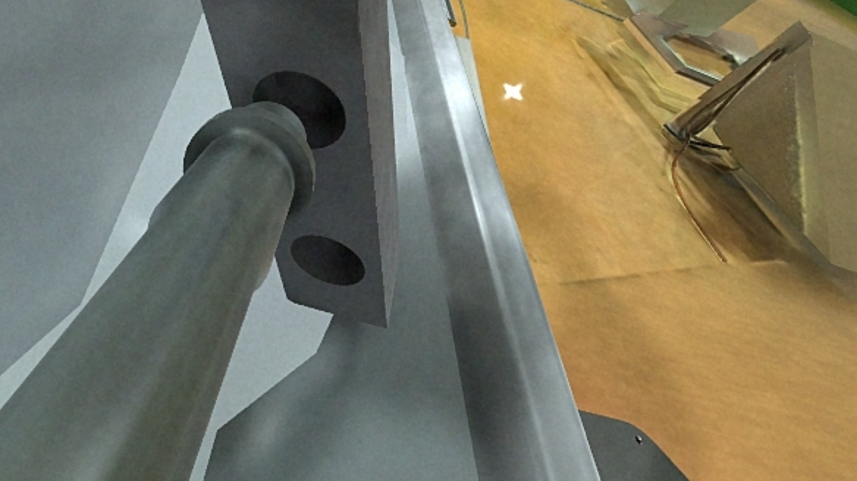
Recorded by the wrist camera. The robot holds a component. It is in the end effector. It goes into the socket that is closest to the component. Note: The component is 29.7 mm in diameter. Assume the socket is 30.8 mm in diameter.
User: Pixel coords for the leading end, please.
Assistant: (268, 137)

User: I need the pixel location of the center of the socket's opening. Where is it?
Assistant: (297, 112)

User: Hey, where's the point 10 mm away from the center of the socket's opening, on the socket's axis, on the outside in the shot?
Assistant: (286, 132)

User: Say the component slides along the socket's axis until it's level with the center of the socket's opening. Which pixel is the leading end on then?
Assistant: (292, 93)

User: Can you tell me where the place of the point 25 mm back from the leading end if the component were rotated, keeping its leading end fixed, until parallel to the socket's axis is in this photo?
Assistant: (227, 210)

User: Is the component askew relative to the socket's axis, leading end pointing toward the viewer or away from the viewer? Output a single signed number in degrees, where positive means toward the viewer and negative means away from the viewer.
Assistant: -23

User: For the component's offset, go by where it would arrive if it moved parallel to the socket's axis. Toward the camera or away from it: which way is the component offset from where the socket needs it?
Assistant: Toward

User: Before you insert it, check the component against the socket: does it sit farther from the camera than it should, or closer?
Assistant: Closer

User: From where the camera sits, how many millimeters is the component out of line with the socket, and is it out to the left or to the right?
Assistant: 4.0 mm, to the left
